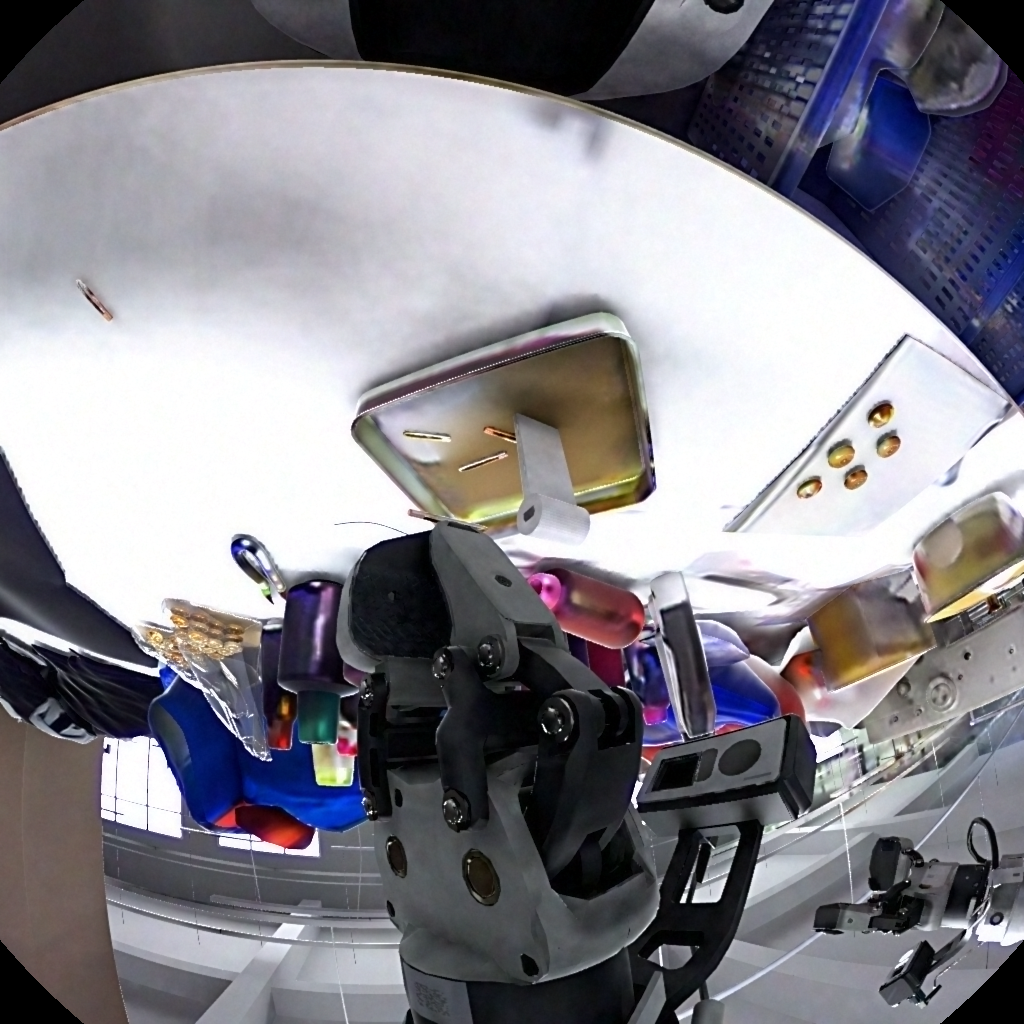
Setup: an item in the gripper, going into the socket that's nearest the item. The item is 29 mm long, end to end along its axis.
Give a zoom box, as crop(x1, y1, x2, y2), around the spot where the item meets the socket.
crop(380, 450, 580, 650)
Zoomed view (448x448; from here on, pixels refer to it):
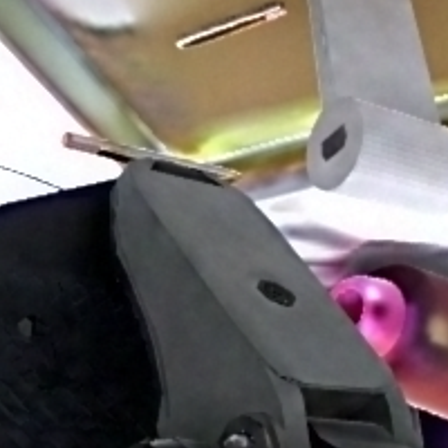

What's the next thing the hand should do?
Tilt the item's back end 6.6 degrees away from the camera, pivoting on its leading end. Move the item 9 mm up in the image and 6 mm away from the camera. Then guide it straight in.

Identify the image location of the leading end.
(238, 180)

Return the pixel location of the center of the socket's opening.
(333, 143)

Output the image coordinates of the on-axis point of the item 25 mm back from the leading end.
(89, 145)

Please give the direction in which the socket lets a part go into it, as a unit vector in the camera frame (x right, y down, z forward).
[0.83, 0.23, 0.51]

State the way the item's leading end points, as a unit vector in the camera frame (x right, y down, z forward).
[0.77, 0.21, 0.61]

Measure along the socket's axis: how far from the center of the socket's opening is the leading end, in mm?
19 mm

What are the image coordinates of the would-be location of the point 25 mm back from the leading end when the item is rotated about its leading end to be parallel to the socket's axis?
(82, 141)

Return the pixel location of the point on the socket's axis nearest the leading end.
(235, 116)

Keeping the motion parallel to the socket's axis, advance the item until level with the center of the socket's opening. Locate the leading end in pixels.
(340, 205)

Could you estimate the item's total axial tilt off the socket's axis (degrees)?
6.6 degrees
